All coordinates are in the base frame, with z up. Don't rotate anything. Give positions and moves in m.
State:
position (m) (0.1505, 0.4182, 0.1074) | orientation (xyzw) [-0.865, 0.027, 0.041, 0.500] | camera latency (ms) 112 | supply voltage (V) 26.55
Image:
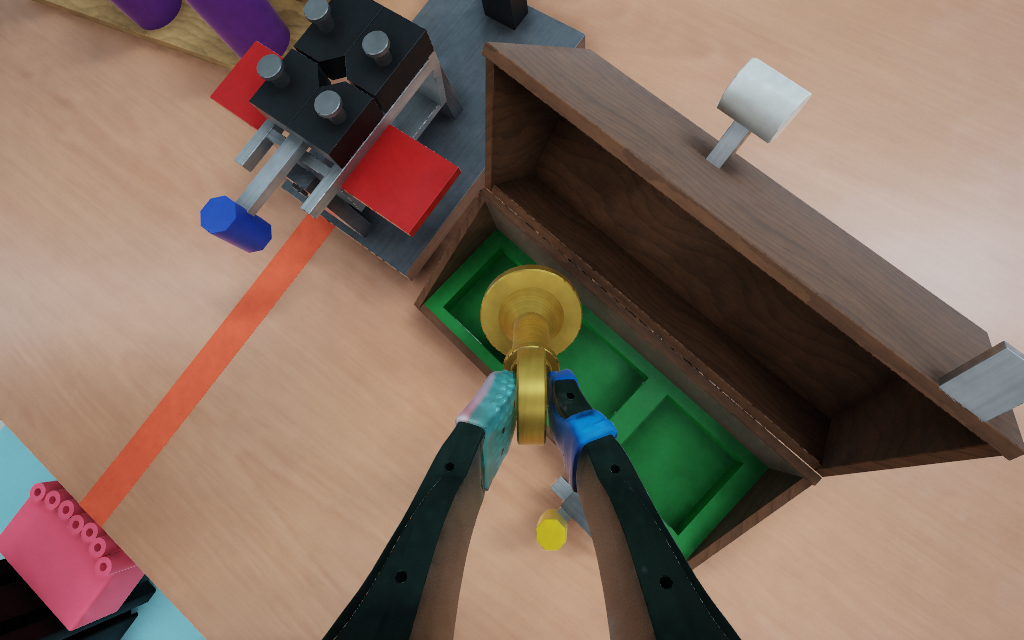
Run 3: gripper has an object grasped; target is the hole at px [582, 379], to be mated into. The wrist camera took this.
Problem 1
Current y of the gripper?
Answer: 0.4182
